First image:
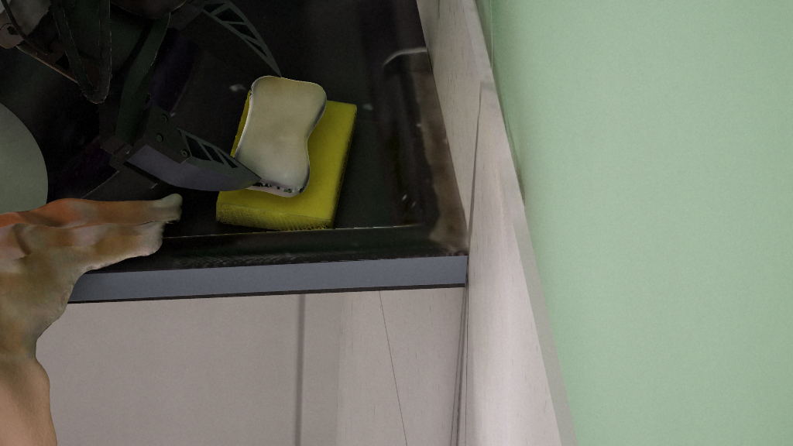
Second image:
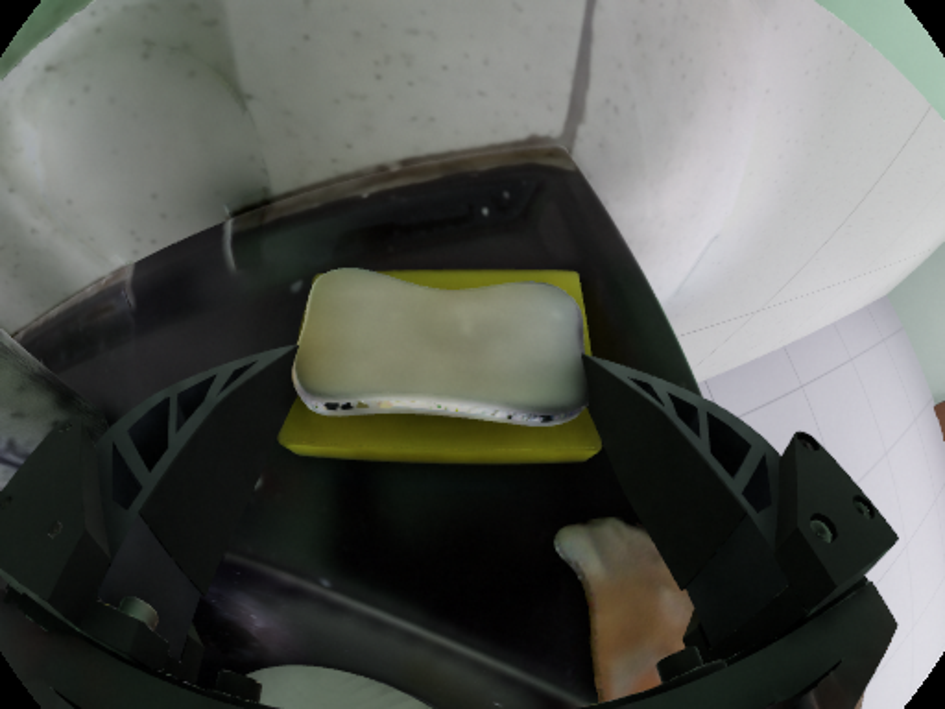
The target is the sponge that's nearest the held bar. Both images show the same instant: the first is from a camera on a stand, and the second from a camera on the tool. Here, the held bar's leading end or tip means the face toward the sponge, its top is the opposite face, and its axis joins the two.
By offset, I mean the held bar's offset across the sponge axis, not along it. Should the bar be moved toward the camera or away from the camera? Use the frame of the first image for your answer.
away from the camera
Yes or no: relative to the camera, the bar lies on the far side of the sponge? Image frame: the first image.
No
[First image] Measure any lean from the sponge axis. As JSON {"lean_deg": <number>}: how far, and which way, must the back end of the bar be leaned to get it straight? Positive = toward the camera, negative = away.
{"lean_deg": -6.3}
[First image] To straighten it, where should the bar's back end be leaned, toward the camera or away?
It should be leaned away from the camera.
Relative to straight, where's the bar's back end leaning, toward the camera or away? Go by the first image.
It's leaning toward the camera.
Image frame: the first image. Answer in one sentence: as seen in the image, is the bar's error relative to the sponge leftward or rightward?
Its error is leftward.
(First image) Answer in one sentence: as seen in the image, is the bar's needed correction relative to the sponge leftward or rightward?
Its needed correction is rightward.
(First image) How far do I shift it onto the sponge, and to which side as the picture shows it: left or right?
6.8 mm to the right
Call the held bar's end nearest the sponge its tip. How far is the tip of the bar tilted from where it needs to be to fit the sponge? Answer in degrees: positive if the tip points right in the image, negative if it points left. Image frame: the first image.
-3.4°
